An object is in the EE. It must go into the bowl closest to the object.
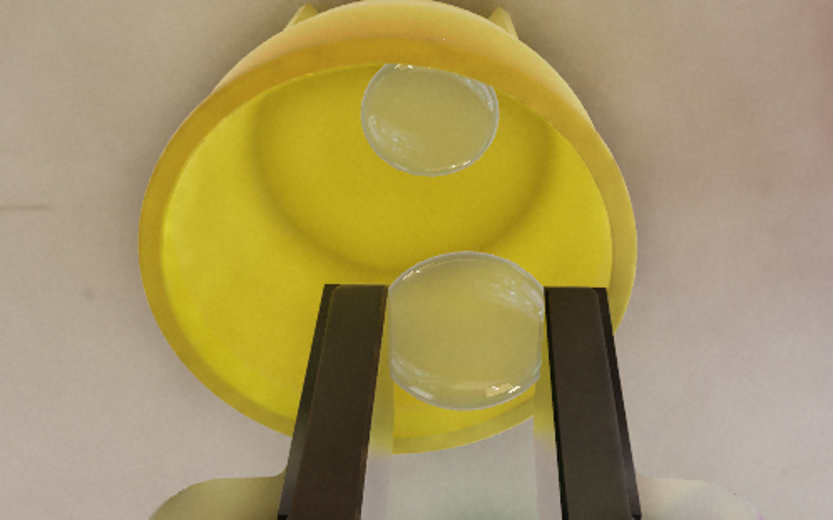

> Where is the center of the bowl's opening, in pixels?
(389, 266)
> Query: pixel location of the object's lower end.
(466, 315)
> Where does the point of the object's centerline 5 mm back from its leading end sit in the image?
(465, 344)
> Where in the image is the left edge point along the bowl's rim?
(161, 257)
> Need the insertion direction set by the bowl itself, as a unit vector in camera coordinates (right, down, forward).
[-0.04, -0.40, 0.91]
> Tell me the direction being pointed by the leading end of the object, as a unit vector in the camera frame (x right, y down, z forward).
[-0.02, -0.40, 0.91]
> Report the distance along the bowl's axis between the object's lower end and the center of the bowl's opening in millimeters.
5.9 mm
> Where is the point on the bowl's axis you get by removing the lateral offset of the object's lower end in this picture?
(386, 297)
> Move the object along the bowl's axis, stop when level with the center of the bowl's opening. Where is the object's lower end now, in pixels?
(466, 284)
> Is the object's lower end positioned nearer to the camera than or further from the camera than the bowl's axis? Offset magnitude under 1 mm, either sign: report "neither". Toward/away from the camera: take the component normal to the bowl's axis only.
further
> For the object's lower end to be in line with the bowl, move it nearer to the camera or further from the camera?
nearer
